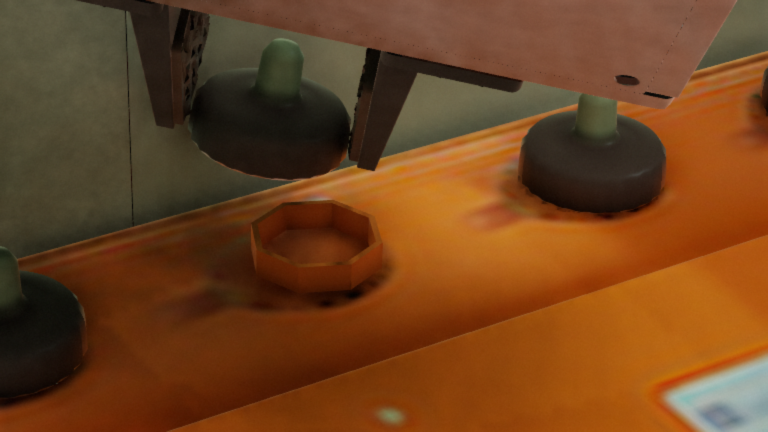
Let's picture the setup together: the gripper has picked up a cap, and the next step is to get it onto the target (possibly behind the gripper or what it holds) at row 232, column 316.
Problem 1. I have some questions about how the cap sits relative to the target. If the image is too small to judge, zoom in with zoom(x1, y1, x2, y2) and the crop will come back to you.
zoom(30, 0, 390, 360)
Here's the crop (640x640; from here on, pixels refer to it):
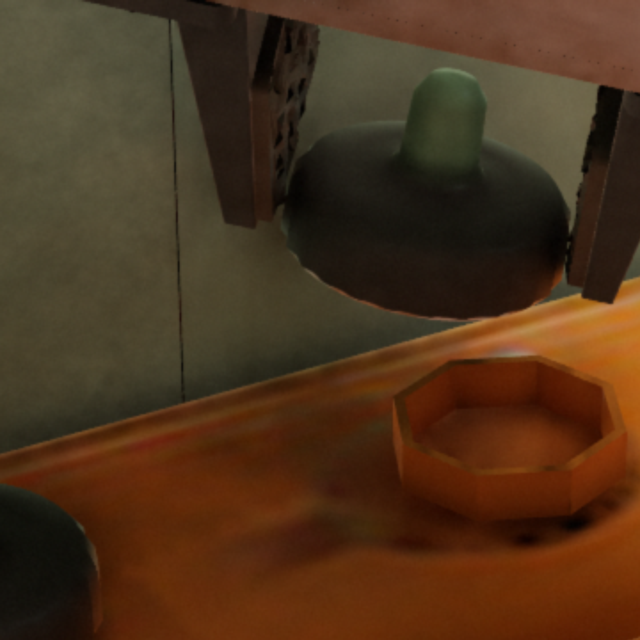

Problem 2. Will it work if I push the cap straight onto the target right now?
No. Swing the cap's tail end 9° left, pivoting on its bottom. Move the cap 11.2 mm right and 7.4 mm to the near side. Then guide it straight on.
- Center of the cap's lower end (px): (421, 253)
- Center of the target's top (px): (508, 413)
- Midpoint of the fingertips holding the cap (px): (439, 166)
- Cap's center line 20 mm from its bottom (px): (447, 111)
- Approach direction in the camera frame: [-0.03, 0.86, 0.51]
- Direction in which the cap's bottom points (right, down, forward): [-0.19, 0.86, 0.48]
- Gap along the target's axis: 19.0 mm
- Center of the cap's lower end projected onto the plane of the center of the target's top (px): (420, 383)
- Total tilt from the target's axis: 9°
